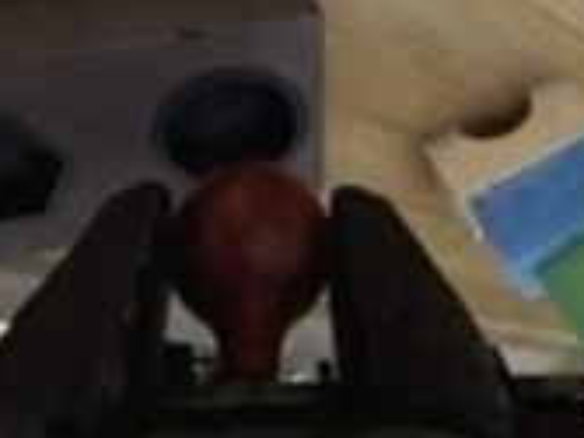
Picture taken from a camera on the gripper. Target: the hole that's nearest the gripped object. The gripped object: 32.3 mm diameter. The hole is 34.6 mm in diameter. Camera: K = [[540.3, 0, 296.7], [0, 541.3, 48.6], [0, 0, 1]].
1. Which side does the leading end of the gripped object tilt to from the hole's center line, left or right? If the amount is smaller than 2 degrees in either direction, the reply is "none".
right

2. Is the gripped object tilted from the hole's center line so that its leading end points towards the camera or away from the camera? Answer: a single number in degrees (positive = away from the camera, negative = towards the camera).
11

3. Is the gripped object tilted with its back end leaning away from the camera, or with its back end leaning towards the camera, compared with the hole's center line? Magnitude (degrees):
towards, 11 degrees

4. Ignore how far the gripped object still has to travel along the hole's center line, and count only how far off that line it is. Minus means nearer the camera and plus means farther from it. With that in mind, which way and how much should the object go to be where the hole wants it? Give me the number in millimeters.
+3.0 mm

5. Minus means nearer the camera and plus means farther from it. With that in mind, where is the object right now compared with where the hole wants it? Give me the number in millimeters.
-3.0 mm

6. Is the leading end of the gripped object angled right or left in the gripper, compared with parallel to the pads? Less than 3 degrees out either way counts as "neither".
neither
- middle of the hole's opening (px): [232, 133]
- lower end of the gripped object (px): [251, 214]
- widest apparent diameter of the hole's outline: 134 px
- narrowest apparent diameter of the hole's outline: 100 px
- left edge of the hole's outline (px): [166, 149]
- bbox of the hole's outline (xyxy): [164, 79, 296, 181]
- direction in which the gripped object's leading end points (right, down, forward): [-0.07, -0.38, 0.92]
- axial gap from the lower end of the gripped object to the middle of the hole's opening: 29.9 mm
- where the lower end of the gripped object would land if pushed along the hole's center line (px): [232, 124]
